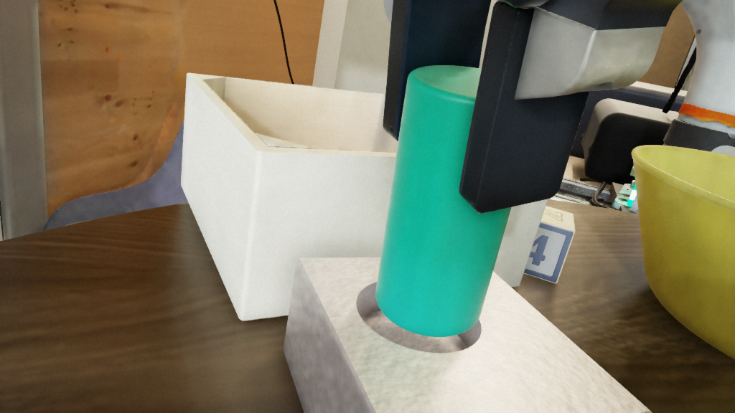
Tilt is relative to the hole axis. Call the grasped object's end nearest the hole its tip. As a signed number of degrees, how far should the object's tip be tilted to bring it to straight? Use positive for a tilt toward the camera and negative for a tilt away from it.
+9°
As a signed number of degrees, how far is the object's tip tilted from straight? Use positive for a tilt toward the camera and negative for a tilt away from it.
-9°
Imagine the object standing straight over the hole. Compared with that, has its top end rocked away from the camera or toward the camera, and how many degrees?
Toward the camera, 9 degrees.
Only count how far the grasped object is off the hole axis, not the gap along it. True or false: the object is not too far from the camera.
False
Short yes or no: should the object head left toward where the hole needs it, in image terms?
Yes
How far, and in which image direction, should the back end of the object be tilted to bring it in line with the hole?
2° to the right
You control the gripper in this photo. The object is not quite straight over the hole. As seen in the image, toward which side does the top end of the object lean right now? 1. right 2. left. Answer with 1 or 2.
2
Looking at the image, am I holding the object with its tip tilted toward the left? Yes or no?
No
